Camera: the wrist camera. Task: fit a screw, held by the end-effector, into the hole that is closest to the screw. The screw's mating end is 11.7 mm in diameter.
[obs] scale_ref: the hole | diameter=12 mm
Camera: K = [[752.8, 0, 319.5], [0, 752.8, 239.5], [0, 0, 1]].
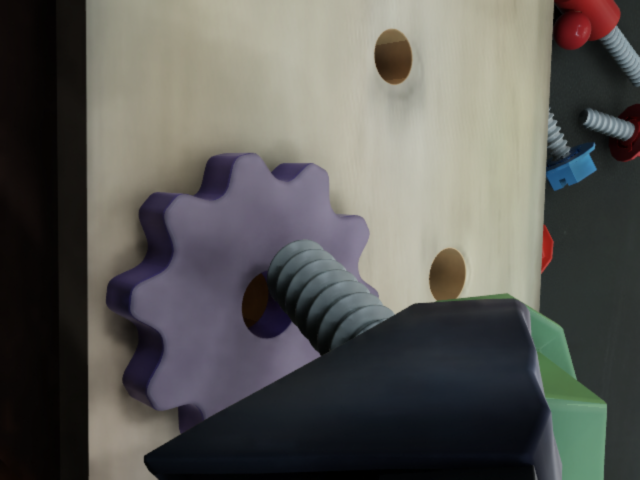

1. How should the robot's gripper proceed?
Tilt the screw's rear end 19.7° up in the image and 10.5° away from the camera, pivoting on its leading end. Move the screw 7 mm down in the image and 2 mm away from the camera. Then guide it straight in.
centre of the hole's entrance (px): (270, 304)
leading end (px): (295, 266)
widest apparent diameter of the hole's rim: 69 px
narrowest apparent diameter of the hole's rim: 54 px
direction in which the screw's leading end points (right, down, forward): [-0.41, -0.37, 0.84]
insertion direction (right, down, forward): [-0.65, -0.08, 0.76]
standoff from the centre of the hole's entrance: 8 mm
